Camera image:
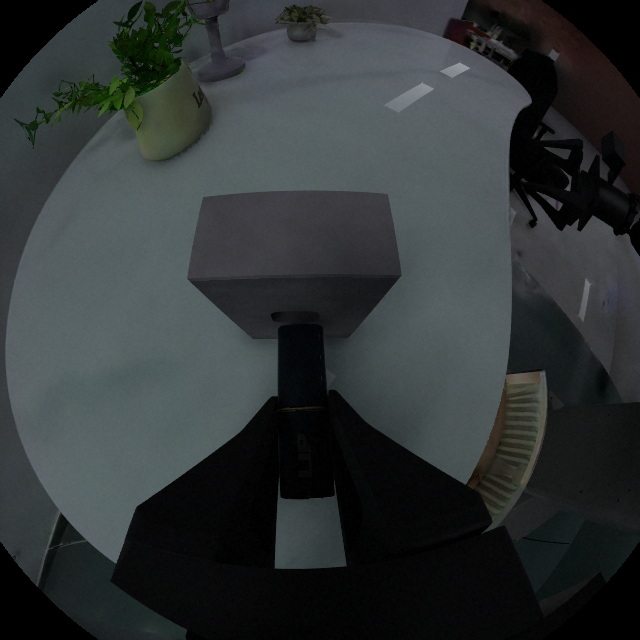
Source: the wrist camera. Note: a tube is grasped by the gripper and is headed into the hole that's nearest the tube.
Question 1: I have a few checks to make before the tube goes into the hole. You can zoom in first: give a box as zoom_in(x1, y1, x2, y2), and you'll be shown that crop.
zoom_in(190, 290, 420, 520)
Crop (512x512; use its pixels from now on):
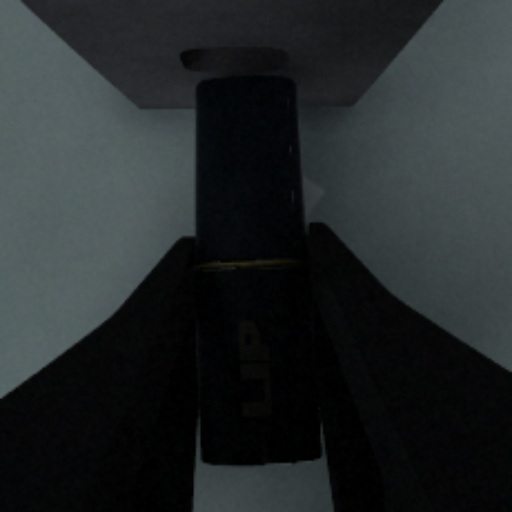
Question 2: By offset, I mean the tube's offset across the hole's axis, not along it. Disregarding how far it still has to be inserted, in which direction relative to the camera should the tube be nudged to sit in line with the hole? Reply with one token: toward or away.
toward
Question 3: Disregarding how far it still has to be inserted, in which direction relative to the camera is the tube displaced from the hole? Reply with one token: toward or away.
away
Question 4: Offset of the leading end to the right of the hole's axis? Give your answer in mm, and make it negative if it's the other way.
+2.4
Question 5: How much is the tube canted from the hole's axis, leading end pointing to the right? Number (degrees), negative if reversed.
-0.7
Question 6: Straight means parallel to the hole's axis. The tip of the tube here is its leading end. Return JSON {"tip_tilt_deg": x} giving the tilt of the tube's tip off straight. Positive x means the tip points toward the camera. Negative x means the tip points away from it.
{"tip_tilt_deg": -15.1}
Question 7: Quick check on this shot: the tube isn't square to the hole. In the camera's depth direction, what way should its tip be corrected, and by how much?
Toward the camera, 15.1°
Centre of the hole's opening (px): (234, 60)
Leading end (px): (246, 95)
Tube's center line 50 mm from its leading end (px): (255, 340)
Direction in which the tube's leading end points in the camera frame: [-0.06, -0.87, 0.48]
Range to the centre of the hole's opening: 12.2 cm
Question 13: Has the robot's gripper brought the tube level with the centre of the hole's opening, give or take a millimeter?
No
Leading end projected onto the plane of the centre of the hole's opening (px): (246, 65)
